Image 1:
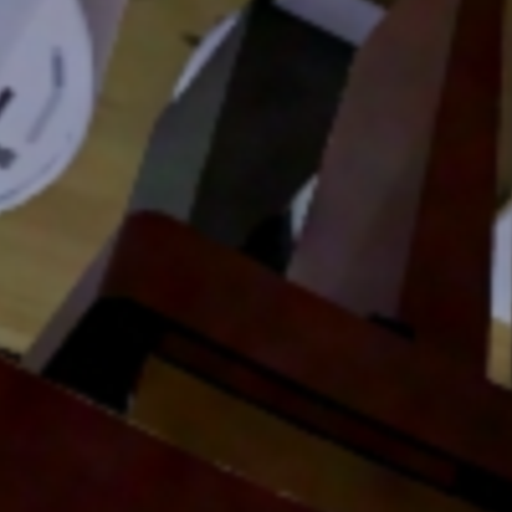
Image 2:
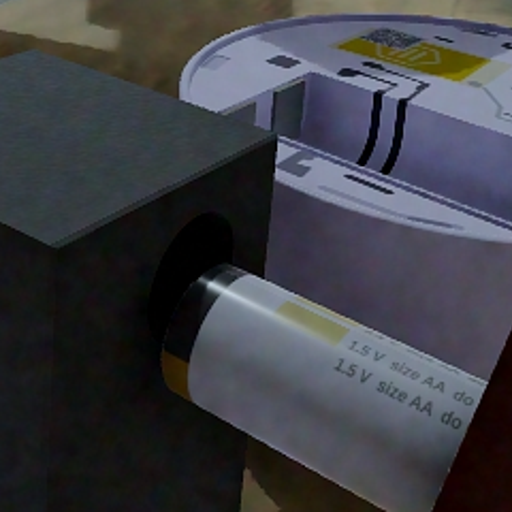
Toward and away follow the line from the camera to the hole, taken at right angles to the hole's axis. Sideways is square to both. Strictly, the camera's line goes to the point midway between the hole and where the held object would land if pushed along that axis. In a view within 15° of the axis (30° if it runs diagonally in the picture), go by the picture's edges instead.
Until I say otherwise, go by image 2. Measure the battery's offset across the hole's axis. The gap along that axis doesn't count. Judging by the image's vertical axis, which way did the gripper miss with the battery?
Down
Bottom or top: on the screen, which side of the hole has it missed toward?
bottom
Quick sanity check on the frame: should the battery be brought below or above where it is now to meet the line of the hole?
Above
